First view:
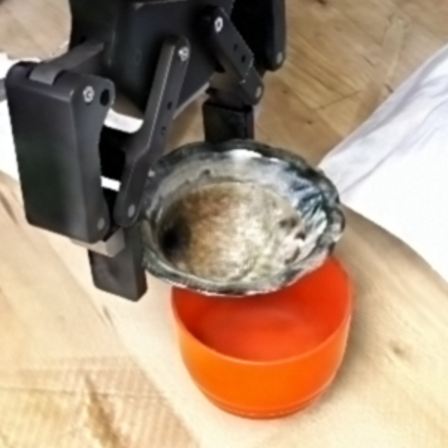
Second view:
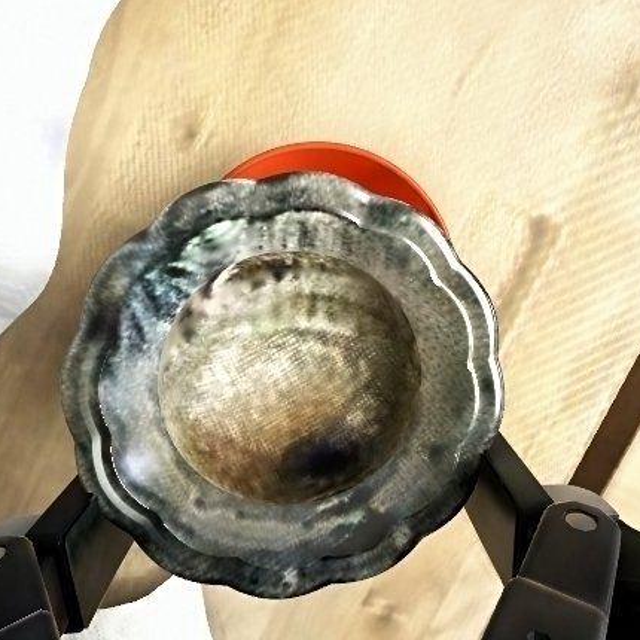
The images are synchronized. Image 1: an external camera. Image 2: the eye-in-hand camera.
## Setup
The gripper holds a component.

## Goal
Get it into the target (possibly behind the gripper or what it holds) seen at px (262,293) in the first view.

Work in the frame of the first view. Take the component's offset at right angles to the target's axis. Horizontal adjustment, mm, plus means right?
12 mm
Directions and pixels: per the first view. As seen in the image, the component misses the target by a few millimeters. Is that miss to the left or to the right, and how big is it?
To the left, 12 mm
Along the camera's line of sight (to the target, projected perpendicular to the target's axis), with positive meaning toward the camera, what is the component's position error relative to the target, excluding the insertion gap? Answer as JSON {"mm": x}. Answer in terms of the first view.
{"mm": -17}
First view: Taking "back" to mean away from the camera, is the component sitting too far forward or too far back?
too far back
